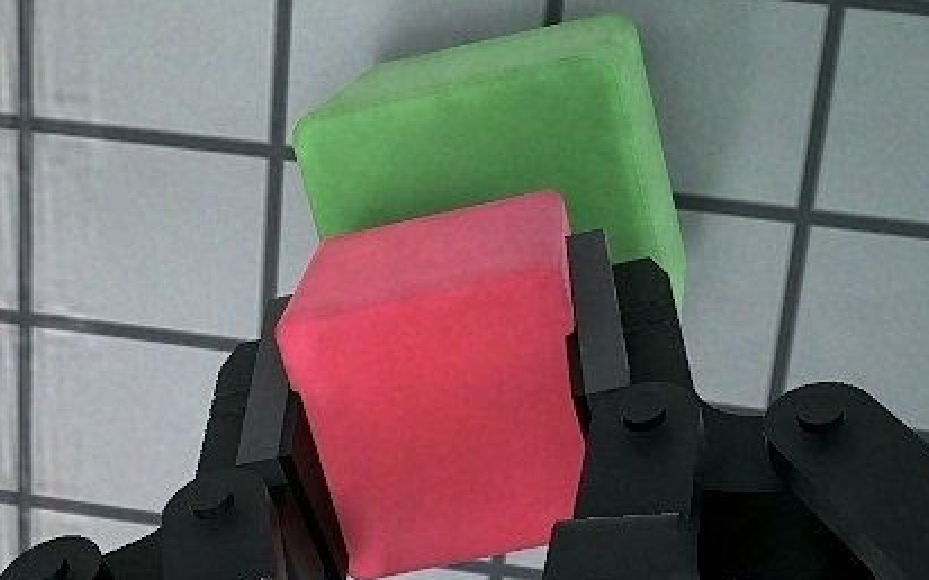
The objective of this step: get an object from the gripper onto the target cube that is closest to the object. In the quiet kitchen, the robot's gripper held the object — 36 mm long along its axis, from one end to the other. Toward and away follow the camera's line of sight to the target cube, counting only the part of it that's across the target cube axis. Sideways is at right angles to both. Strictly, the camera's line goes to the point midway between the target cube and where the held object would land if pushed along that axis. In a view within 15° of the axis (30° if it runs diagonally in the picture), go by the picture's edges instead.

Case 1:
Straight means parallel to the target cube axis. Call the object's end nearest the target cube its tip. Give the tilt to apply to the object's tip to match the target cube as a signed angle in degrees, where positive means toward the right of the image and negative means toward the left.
+6°
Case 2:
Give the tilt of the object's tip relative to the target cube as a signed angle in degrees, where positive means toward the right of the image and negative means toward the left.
-6°
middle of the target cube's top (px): (482, 248)
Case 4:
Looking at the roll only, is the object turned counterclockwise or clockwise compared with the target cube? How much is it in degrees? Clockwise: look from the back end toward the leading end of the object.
0 deg
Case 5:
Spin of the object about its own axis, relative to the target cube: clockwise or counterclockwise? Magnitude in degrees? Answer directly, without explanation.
0 deg
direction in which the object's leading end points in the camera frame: [0.03, -0.32, 0.95]
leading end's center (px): (467, 329)
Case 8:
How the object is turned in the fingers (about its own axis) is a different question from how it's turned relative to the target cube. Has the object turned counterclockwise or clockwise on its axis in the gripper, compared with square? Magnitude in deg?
0 deg
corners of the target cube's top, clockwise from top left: (288, 128), (606, 60), (673, 365), (370, 419)
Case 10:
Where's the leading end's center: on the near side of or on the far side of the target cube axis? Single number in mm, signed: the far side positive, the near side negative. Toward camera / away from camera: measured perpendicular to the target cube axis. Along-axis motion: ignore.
8.6
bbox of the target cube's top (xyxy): [288, 60, 673, 419]
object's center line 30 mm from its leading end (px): (453, 412)
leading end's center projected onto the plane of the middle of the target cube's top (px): (478, 307)
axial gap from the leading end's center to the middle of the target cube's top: 10.1 mm
